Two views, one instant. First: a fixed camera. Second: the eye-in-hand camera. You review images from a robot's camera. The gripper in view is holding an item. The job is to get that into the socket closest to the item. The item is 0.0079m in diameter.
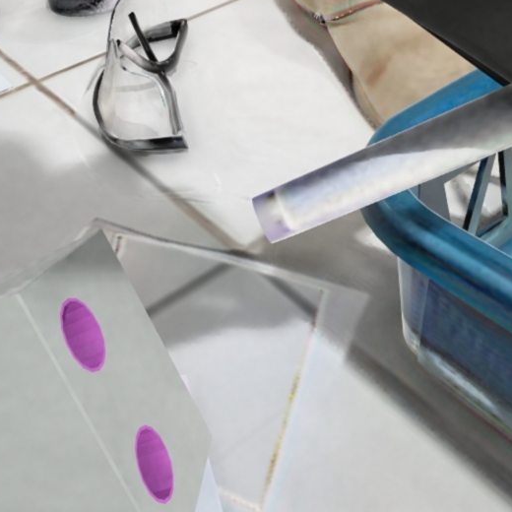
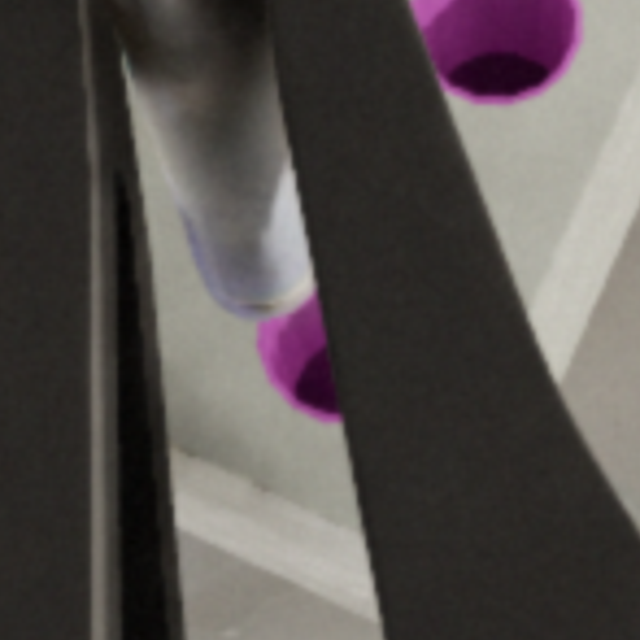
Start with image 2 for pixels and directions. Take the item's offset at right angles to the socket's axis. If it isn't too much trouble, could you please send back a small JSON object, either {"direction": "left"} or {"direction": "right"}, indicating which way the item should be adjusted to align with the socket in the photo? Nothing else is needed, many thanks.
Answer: {"direction": "right"}
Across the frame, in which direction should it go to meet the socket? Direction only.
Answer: right
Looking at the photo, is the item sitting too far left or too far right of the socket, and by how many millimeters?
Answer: Too far left, 3 mm
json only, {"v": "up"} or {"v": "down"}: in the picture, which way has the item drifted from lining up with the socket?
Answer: {"v": "down"}
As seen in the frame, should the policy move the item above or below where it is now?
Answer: Above
